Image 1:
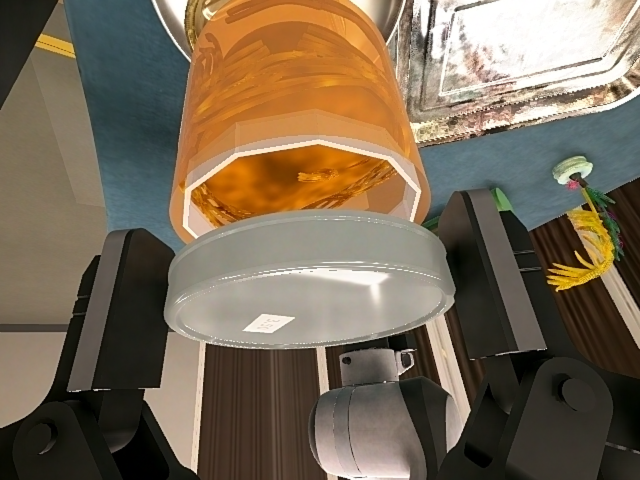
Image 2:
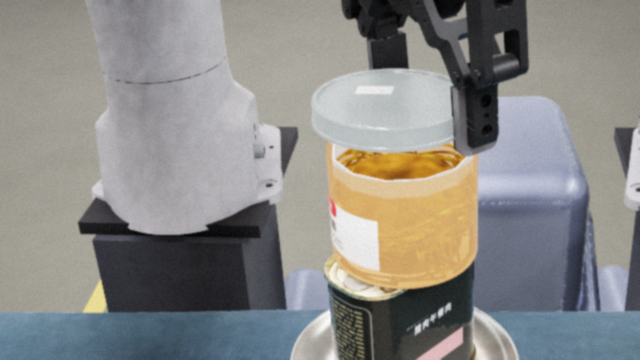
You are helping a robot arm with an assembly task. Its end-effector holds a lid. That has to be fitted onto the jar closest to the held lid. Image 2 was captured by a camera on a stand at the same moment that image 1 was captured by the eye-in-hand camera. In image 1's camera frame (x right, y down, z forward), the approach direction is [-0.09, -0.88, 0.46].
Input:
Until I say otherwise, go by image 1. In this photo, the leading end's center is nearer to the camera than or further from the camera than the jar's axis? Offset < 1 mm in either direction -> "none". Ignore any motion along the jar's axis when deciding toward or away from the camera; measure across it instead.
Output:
further

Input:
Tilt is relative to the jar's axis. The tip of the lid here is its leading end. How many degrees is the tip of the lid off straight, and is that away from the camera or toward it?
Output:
2°, away from the camera

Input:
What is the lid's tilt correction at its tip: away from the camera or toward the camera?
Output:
The tip needs 2° toward the camera.

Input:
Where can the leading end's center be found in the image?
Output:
(311, 282)

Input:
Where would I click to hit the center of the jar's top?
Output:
(304, 225)

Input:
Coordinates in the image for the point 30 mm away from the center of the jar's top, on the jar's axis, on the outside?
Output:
(311, 312)

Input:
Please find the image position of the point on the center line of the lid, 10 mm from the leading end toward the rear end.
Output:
(313, 312)

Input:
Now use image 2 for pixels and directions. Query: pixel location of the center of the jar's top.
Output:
(401, 147)

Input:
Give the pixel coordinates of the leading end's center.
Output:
(391, 118)

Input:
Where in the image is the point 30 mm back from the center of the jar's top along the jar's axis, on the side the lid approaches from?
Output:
(399, 96)

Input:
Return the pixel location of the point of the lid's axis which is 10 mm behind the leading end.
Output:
(391, 101)

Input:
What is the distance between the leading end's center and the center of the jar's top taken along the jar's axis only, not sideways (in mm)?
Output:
18.7 mm

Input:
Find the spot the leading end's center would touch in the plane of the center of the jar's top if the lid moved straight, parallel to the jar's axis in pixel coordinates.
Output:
(392, 149)

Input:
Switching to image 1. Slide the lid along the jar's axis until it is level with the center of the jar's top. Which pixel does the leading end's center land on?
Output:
(306, 233)

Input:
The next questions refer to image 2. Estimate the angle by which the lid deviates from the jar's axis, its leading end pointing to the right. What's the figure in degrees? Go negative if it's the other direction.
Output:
-1
